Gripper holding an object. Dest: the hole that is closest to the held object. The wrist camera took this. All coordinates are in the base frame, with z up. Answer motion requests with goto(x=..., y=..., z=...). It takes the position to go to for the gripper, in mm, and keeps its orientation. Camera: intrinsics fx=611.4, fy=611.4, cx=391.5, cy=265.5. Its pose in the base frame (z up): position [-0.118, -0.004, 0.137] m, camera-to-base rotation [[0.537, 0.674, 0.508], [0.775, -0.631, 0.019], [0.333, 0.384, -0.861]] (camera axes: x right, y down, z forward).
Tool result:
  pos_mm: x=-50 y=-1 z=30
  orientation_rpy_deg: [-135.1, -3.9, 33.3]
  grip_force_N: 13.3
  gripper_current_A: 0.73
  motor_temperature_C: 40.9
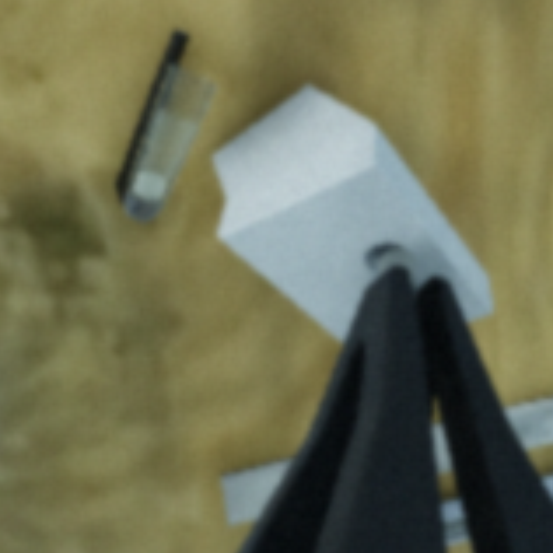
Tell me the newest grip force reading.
13.3 N
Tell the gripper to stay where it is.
goto(x=-50, y=-1, z=30)
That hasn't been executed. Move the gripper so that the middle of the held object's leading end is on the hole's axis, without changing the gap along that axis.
goto(x=-51, y=-3, z=29)
